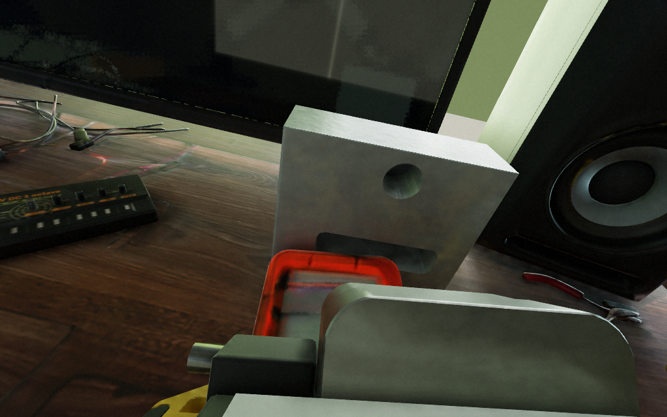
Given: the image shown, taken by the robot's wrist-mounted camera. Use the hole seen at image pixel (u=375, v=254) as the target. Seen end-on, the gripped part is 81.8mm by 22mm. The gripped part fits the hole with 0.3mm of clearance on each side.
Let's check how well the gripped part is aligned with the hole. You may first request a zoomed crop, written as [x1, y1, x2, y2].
[180, 90, 490, 400]
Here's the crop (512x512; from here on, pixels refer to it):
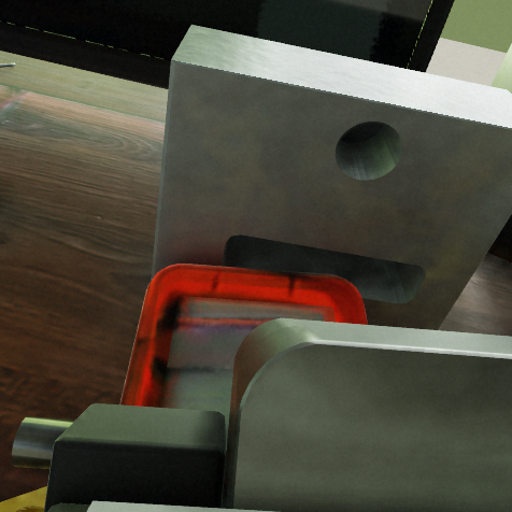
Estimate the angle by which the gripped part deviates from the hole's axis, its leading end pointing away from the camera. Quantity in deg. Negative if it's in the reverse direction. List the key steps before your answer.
If it were straight, the gripped part would be seen about 45° from end-on
It's seen about 53° from end-on
Its back end leans 53 - 45 = 8° further from the camera, so its leading end points nearer to the camera
Answer: -8
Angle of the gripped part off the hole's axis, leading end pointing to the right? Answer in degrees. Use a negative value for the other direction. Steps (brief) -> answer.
Leading end at [255, 280]
20 mm back along its center line: [254, 324]
If it were straight, that would be at [253, 319]
The difference has a component of 0.1 px to the right
At about 2.71 px/mm, that's 0.1 / 2.71 = 0.0 mm
Its back end leans asin(0.0 / 20) = 0° that way
Answer: 0
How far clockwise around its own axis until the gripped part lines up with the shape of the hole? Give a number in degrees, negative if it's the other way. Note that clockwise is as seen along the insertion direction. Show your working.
Across its leading end, its midline runs from [171, 274] to [338, 286]
Matched to the hole, that would run from [171, 269] to [336, 291]
So it's rolled about 6° anticlockwise
Answer: 6
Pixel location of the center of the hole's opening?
[323, 271]
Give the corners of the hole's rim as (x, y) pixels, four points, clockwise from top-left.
[227, 232], [430, 267], [409, 305], [219, 274]
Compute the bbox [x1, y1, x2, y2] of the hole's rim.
[219, 232, 430, 305]
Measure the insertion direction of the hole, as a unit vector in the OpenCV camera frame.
[0.04, -0.56, 0.83]
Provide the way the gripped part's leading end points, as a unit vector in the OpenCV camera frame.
[0.02, -0.68, 0.73]
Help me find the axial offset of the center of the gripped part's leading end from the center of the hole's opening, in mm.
5.0 mm
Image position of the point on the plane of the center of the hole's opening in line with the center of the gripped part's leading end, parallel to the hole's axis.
[256, 271]
